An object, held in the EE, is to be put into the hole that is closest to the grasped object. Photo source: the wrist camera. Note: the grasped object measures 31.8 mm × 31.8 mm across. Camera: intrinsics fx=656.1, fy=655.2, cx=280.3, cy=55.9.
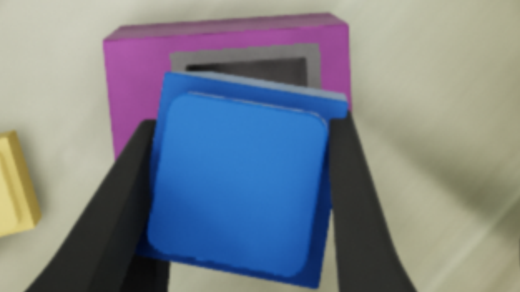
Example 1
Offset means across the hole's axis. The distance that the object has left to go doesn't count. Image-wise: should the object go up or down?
Down
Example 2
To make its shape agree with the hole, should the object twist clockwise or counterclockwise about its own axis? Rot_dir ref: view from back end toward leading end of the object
counterclockwise
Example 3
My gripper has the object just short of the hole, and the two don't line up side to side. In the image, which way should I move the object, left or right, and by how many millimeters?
Left, 1.8 mm
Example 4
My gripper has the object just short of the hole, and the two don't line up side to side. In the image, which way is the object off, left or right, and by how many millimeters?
Right, 1.8 mm
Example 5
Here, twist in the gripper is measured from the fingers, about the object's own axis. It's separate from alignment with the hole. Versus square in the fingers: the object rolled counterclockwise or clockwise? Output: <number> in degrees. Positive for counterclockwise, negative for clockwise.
-10.9
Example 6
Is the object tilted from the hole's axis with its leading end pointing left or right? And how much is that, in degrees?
10.1° right
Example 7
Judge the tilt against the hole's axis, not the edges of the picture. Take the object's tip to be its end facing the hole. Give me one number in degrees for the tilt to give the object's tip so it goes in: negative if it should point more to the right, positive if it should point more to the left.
+10.1°
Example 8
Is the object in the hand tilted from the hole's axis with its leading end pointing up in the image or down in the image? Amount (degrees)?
10.7° down
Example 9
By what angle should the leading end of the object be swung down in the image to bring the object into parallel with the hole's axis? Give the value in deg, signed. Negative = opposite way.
-10.7
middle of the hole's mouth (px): (249, 119)
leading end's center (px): (265, 151)
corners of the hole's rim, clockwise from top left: (185, 65), (306, 56), (312, 171), (194, 181)
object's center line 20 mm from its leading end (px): (254, 164)
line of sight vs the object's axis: 9.4°
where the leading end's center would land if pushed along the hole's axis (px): (256, 108)
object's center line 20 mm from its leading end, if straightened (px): (272, 182)
